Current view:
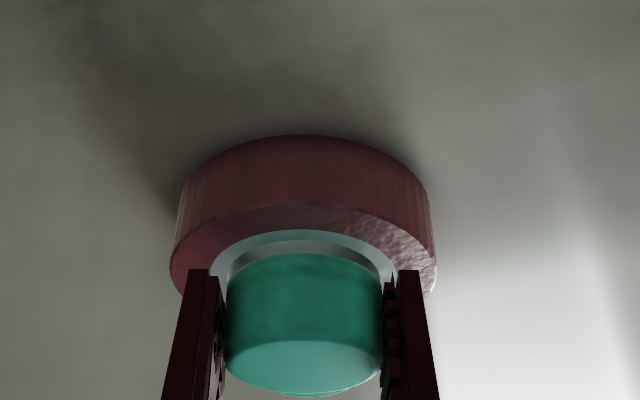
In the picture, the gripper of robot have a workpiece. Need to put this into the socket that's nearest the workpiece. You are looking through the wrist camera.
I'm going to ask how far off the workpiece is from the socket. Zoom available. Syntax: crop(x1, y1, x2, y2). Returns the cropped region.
crop(90, 30, 460, 400)
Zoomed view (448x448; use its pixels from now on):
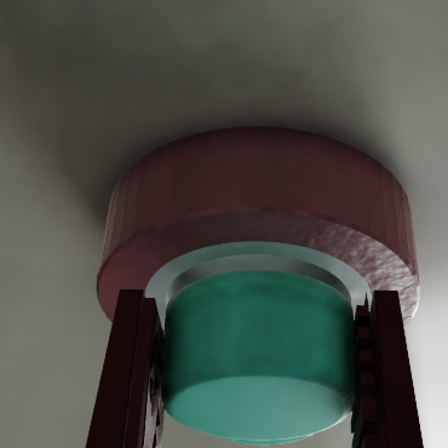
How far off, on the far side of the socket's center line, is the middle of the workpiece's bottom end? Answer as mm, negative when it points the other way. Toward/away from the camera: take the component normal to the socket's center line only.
-11
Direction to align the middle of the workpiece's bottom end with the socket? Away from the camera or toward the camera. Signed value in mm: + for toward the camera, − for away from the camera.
-11
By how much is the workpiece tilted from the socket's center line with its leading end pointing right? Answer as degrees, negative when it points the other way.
0
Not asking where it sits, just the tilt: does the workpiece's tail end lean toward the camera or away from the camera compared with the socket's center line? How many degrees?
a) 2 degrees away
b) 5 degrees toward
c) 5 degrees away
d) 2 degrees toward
a
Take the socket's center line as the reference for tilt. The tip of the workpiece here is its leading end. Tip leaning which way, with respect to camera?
Toward the camera.
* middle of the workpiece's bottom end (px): x=259, y=317
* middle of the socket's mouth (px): x=258, y=305
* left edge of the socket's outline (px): x=165, y=303
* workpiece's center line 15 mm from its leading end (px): x=258, y=398
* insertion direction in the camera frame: [0.01, -0.80, 0.60]
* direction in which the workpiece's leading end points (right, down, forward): [0.00, -0.82, 0.57]
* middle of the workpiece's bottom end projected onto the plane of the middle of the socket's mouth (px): x=260, y=275
